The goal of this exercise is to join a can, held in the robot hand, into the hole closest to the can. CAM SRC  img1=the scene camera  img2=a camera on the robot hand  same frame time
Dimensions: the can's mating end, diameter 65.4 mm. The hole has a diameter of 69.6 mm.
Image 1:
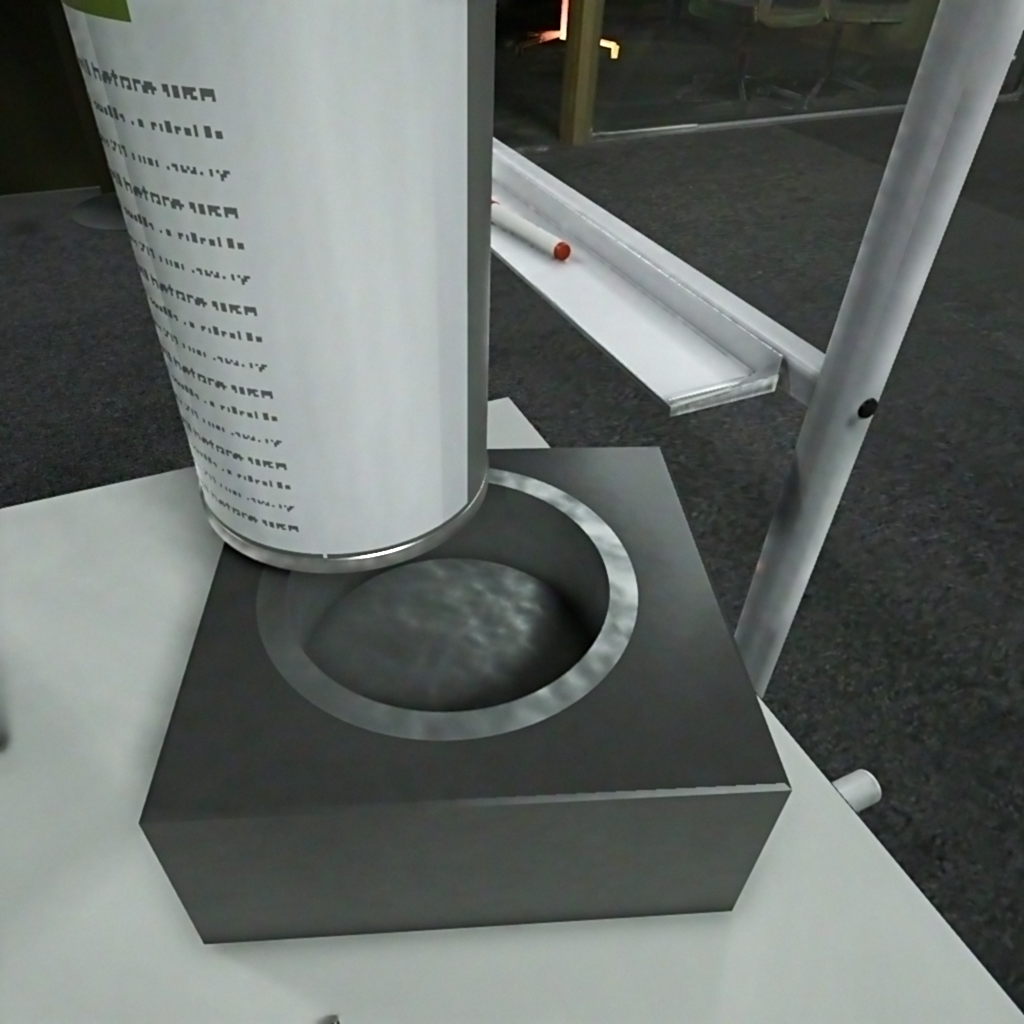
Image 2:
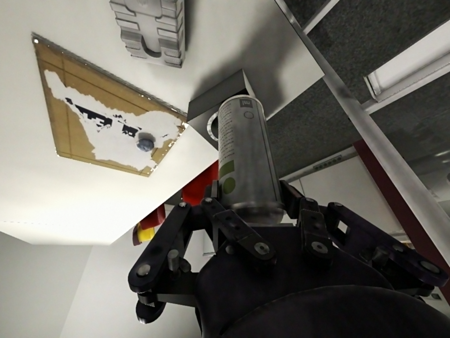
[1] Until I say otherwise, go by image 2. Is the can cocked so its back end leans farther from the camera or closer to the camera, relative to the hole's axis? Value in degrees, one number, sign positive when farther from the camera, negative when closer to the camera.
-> 0
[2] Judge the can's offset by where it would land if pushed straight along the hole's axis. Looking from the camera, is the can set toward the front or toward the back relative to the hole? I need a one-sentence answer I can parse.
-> It is set toward the front.
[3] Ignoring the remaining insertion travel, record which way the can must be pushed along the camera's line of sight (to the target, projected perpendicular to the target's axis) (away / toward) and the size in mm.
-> Away, 31.4 mm
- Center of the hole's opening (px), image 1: (450, 577)
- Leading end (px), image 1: (349, 473)
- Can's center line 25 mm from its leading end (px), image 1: (337, 381)
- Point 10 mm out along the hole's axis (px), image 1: (449, 544)
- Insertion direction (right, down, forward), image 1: [-0.03, 0.76, 0.65]
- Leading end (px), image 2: (240, 115)
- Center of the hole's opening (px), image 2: (231, 128)
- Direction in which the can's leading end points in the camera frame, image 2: [-0.03, -0.86, 0.51]
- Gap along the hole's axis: 9.1 mm
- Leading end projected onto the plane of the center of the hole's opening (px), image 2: (239, 111)
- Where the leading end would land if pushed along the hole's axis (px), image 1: (353, 503)
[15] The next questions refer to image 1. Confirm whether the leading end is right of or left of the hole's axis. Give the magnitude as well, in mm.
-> 20.6 mm left
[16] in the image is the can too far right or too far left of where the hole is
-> too far left
